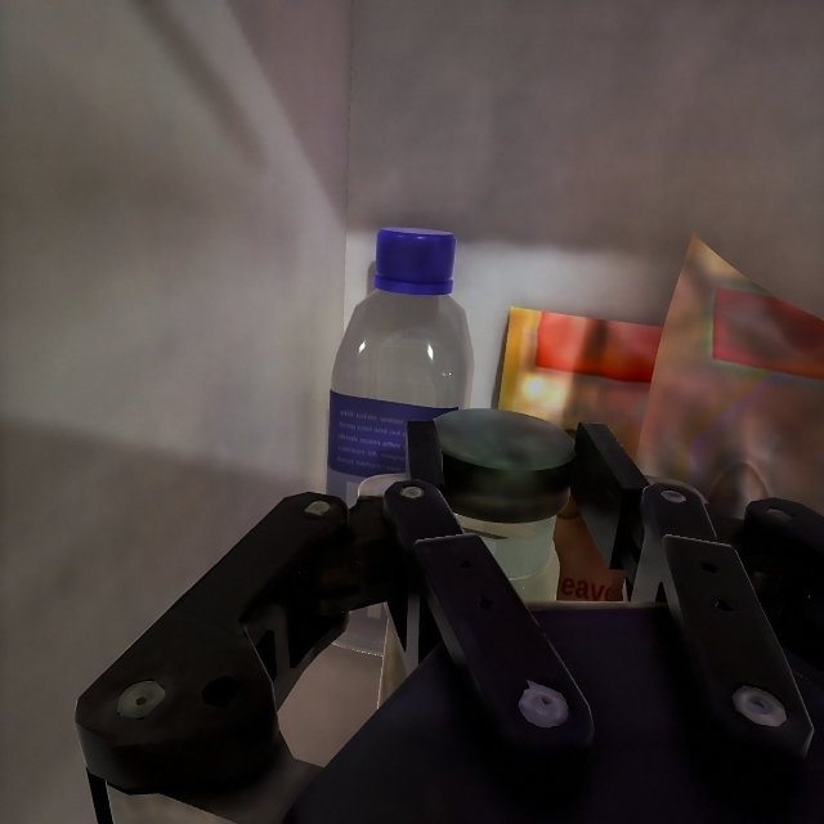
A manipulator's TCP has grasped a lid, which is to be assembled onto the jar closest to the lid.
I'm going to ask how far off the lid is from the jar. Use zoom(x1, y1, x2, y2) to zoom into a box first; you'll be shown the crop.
zoom(410, 370, 670, 630)
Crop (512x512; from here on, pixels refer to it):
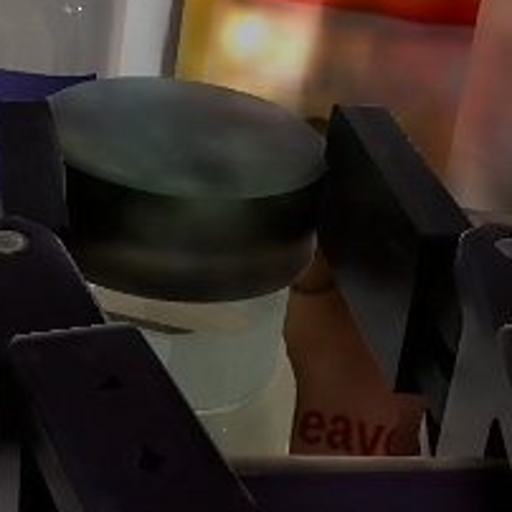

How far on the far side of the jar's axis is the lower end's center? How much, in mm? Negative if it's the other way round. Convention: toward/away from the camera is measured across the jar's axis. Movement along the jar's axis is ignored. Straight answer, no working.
2
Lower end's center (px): [164, 226]
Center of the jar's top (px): [159, 268]
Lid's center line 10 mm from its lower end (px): [172, 165]
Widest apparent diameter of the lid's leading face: 300 px
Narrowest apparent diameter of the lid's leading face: 133 px
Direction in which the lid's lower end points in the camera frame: [-0.08, 0.94, 0.34]
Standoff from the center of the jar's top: 6 mm
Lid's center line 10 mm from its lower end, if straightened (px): [172, 165]
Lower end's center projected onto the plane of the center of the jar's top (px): [159, 262]
